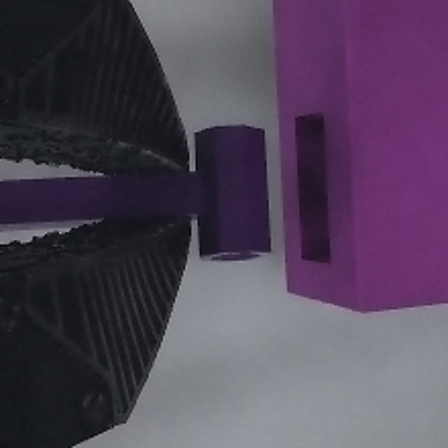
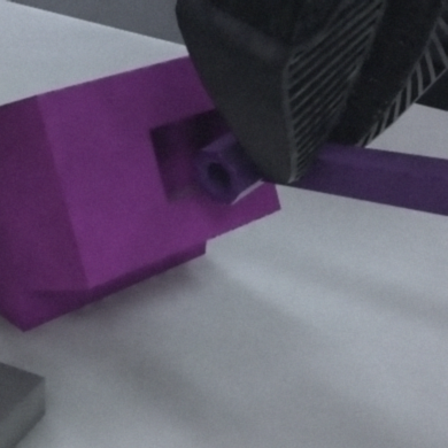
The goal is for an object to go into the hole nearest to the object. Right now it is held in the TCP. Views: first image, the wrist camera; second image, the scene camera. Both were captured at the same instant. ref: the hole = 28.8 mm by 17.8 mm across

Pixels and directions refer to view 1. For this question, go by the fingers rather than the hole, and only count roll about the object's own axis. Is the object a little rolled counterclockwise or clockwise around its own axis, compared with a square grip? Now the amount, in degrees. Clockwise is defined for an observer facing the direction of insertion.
11° counterclockwise
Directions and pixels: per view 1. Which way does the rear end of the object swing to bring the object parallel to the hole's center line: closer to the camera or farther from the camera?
Closer
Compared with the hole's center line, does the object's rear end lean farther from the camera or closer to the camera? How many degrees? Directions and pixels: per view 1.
14° farther
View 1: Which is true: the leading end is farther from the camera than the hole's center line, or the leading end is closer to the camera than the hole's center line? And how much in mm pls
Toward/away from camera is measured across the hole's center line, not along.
1.1 mm farther
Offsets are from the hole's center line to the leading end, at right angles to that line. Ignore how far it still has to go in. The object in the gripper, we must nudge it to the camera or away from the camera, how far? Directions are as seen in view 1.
To the camera, 1.1 mm.
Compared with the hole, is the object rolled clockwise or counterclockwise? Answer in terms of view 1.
Counterclockwise
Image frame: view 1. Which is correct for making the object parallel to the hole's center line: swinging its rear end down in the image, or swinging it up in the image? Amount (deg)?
0°
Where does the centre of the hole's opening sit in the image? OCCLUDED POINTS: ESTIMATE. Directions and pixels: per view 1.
(312, 188)
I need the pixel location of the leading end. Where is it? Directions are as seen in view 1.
(267, 192)
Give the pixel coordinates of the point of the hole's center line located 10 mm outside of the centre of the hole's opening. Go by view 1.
(261, 190)
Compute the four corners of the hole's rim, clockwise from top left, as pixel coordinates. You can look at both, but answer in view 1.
(294, 117), (323, 111), (330, 264), (301, 259)
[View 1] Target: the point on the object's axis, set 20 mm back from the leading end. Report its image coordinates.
(158, 198)
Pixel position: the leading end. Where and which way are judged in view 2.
(228, 151)
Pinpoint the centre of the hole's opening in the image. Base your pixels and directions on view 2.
(201, 151)
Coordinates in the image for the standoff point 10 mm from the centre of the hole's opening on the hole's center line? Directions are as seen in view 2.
(231, 146)
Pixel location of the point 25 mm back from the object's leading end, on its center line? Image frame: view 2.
(316, 166)
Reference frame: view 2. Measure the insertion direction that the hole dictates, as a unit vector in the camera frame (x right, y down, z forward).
[-0.59, 0.06, 0.81]
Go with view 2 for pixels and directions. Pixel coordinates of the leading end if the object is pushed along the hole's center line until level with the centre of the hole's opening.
(203, 155)
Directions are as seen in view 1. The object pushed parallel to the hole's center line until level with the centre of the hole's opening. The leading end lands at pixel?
(310, 190)
